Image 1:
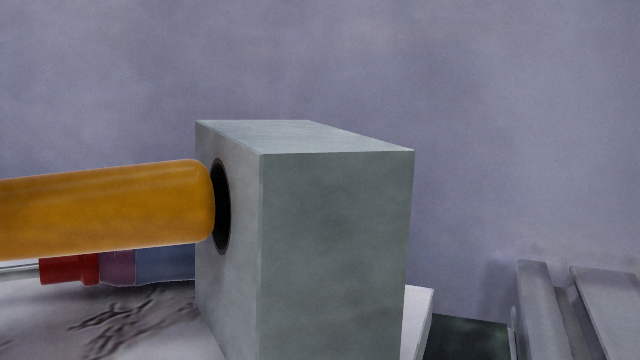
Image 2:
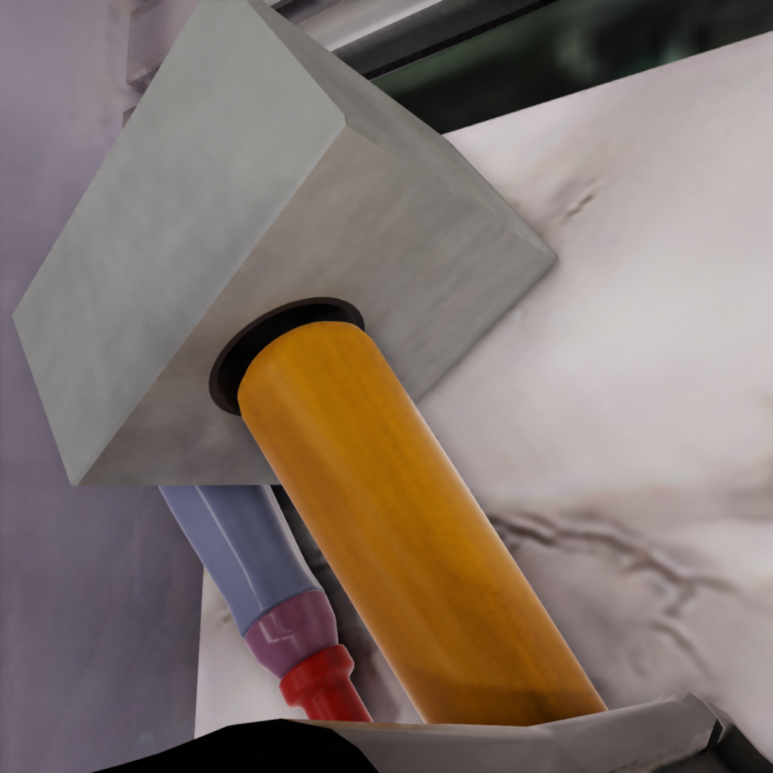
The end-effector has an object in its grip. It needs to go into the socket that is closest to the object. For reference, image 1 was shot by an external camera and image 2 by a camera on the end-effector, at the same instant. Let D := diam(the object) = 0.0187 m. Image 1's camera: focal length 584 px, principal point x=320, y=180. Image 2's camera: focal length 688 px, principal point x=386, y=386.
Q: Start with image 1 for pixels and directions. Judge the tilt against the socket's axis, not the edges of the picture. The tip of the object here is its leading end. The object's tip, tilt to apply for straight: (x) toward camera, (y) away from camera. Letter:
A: y
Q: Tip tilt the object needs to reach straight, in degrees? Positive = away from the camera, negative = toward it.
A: +2.4°
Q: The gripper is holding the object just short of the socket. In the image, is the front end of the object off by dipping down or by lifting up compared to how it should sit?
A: up
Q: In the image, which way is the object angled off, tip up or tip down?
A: Tip up
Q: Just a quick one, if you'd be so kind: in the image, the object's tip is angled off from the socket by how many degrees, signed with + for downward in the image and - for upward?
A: -2.9°
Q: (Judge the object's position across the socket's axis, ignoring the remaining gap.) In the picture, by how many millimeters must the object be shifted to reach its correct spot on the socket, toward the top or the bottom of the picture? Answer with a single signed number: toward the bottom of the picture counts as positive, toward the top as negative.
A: +1.8 mm
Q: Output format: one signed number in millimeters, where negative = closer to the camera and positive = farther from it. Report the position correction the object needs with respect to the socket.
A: 3.0
